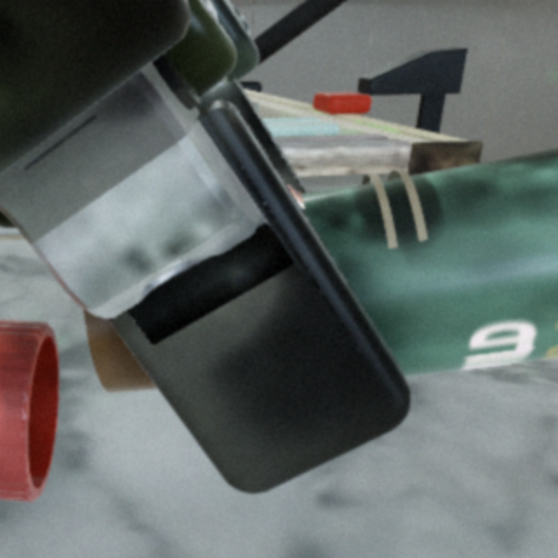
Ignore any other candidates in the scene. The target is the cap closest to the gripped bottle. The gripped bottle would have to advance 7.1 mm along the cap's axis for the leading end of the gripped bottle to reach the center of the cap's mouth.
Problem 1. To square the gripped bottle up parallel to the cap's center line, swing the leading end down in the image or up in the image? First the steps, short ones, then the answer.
Leading end at (100,320)
50 mm back along its center line: (524,256)
If it were straight, that would be at (513,341)
The difference has a component of 80.9 px up in the image
At about 8.56 px/mm, that's 80.9 / 8.56 = 9.5 mm
Its rear end leans asin(9.5 / 50) = 11° that way, so its leading end points down in the image
Answer: up
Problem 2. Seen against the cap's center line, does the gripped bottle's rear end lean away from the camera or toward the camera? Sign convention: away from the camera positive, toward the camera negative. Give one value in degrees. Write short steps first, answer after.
If it were straight, the gripped bottle would be seen about 83° from end-on
It's seen about 78° from end-on
Its rear end leans 83 - 78 = 5° toward the camera, so its leading end points away from the camera
Answer: -5
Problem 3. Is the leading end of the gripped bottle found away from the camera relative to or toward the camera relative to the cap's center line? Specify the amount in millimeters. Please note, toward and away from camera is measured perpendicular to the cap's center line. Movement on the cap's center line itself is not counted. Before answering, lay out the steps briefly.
Leading end at (100,320), cap at (43,412)
Gap along the axis ≈ 7.1 mm
Pushed straight in, it lands at (46,317)
Its miss has a component of 2.8 px toward the camera
Scale that way ≈ 1.46 px/mm
Offset = 2.8 / 1.46 = 1.9 mm
Answer: toward, 1.9 mm
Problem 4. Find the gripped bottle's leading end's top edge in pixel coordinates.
(90,247)
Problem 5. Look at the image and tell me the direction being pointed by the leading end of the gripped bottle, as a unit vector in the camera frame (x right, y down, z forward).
[-0.96, 0.13, 0.23]
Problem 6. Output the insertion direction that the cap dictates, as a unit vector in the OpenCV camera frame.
[-0.99, -0.06, 0.14]
